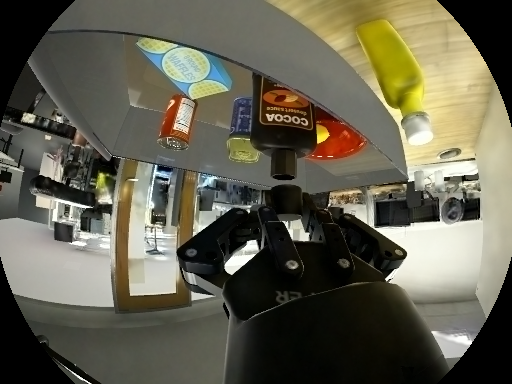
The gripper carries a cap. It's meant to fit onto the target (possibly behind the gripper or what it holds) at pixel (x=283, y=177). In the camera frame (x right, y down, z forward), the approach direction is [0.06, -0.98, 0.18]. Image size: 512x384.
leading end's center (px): [286, 190]
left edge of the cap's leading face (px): [269, 190]
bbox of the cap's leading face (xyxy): [270, 183, 302, 196]
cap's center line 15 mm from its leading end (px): [286, 205]
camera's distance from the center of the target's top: 17.2 cm
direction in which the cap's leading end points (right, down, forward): [0.06, -0.93, 0.36]
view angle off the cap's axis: 68°
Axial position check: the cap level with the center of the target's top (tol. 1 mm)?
no
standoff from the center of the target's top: 12 mm
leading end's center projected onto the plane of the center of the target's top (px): [286, 178]
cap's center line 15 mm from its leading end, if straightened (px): [285, 206]
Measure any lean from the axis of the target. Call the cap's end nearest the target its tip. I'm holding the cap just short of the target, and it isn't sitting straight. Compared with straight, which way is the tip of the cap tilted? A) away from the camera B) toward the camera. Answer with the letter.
A
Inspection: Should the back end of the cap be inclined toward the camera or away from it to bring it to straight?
The back end should be inclined 11° away from the camera.
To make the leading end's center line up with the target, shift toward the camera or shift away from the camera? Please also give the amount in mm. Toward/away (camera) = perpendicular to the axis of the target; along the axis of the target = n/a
Can't tell exactly from this view: somewhere between 7 mm toward and 9 mm away. I'd look again from closer, or from another side.
